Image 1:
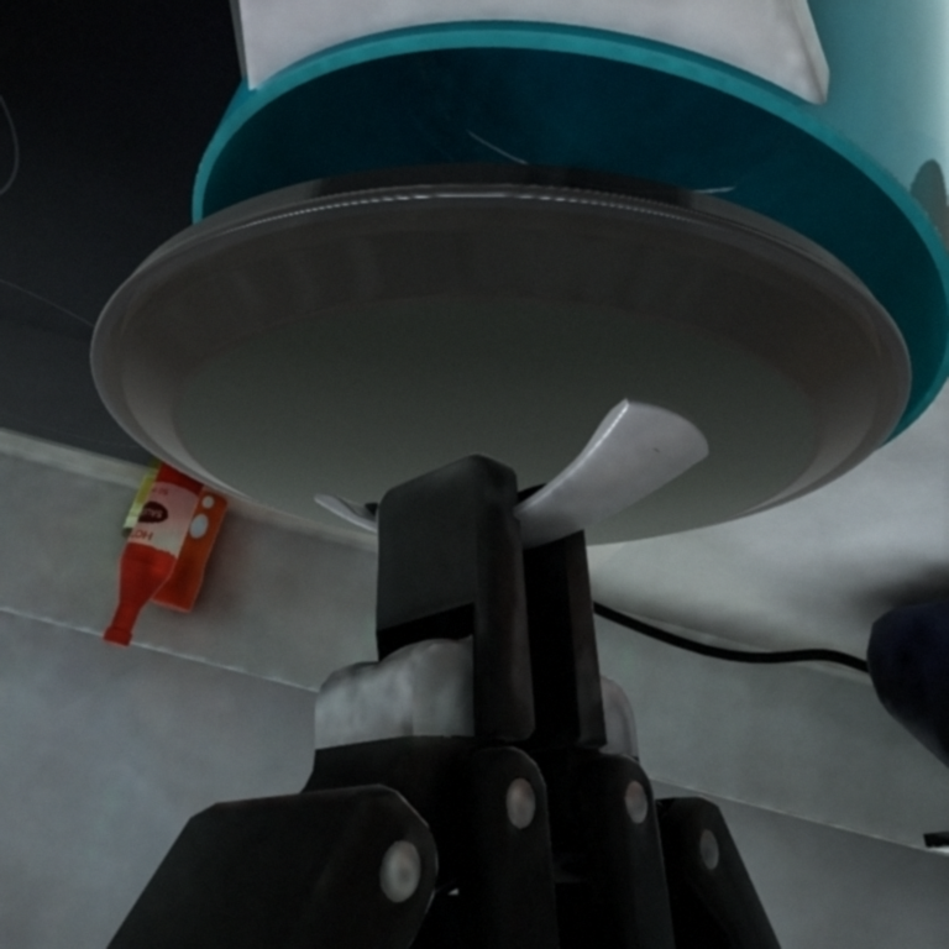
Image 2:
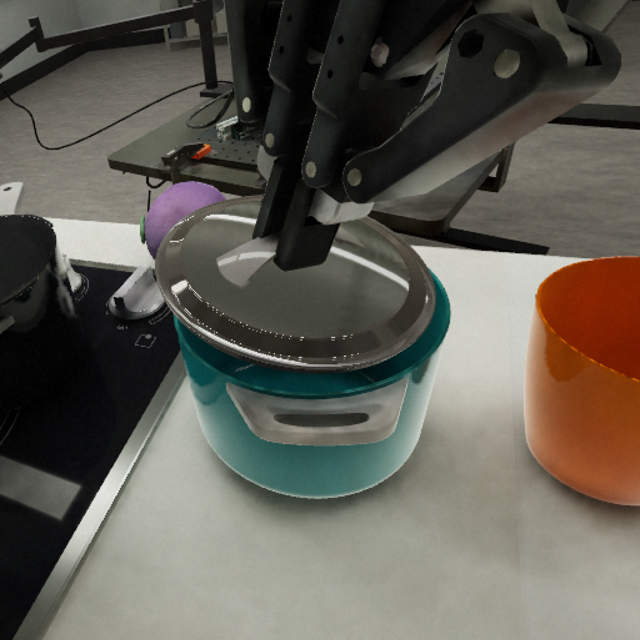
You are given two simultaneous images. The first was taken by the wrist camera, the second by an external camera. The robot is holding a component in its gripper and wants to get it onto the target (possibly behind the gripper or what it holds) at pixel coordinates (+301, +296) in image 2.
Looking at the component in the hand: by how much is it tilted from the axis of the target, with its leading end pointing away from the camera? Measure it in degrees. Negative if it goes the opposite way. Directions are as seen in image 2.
3
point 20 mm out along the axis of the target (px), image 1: [520, 465]
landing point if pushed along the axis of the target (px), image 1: [512, 345]
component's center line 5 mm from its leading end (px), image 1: [493, 444]
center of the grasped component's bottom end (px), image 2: [287, 273]
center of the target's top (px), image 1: [547, 351]
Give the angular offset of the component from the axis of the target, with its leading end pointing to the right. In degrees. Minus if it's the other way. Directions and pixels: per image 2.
-11
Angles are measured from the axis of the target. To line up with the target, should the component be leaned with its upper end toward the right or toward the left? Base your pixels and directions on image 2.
Its upper end should be leaned toward the left.
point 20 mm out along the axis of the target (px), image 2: [300, 258]
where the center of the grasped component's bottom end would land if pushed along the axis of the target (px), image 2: [287, 296]
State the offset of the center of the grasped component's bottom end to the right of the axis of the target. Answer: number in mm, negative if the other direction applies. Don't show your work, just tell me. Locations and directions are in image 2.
-6
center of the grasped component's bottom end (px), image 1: [494, 414]
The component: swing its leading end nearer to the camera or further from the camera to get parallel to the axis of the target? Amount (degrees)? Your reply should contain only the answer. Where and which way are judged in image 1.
further, 1°
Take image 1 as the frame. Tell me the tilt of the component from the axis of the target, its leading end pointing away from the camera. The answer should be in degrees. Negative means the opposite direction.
-1
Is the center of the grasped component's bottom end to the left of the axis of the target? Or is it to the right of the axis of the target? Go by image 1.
left
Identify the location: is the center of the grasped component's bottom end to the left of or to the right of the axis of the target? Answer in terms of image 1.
left
